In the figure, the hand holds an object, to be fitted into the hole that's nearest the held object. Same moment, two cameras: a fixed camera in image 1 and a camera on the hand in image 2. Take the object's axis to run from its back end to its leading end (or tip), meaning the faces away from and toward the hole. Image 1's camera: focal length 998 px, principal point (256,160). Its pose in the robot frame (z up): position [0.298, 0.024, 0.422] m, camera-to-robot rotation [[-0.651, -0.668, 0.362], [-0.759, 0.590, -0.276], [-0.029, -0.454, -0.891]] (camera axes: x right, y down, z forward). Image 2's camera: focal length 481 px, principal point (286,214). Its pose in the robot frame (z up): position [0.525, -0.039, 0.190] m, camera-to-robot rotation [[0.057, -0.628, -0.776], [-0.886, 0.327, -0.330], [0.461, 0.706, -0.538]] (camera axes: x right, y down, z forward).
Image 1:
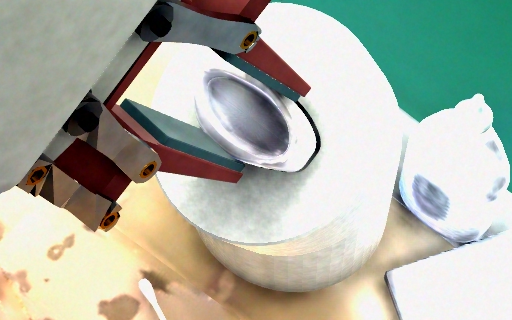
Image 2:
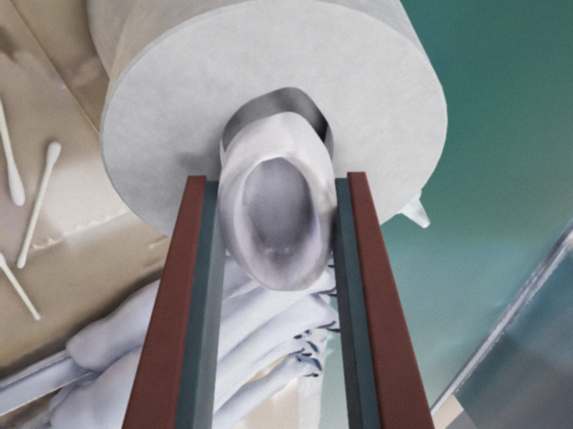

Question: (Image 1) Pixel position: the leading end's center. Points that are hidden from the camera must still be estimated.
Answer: (259,121)
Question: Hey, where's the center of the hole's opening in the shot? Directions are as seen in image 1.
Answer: (261,121)
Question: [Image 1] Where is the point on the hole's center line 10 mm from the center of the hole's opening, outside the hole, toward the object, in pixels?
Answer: (252,114)
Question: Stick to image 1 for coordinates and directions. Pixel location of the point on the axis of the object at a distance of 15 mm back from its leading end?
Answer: (242,112)
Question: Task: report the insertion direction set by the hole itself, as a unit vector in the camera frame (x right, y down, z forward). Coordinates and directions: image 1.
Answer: [0.32, 0.20, 0.93]
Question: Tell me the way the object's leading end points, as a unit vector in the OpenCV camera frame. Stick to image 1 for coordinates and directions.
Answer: [0.39, 0.16, 0.90]
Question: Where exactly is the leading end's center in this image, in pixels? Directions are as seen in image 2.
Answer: (278,185)
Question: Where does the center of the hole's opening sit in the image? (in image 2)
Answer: (277,164)
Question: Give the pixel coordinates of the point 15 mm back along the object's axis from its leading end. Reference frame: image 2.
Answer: (278,230)
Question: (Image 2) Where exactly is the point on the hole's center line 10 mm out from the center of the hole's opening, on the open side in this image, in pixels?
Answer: (281,192)
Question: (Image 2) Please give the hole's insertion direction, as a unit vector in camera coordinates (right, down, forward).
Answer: [-0.09, -0.77, 0.63]
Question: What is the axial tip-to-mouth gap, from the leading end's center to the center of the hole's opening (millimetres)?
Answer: 6 mm
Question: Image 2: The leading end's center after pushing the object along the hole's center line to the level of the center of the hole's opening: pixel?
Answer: (276,170)
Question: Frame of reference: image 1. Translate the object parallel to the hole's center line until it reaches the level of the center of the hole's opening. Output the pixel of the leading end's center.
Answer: (264,125)
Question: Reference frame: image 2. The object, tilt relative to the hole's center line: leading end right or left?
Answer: Right
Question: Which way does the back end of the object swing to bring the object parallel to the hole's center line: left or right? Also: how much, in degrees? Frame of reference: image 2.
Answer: Right, 4.5°
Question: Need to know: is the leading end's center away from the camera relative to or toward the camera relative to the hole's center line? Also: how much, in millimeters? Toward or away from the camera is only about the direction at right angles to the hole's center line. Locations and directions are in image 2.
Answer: Away, 2 mm
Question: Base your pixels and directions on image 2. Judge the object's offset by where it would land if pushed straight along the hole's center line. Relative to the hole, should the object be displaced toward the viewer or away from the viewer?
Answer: Toward the viewer
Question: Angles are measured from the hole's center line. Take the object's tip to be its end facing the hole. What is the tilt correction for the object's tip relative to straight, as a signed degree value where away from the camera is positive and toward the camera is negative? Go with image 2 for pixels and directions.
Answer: -2.2°
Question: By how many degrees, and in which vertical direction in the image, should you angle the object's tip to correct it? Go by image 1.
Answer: 2.1° down
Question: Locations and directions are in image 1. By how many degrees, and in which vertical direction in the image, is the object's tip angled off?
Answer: 2.1° up
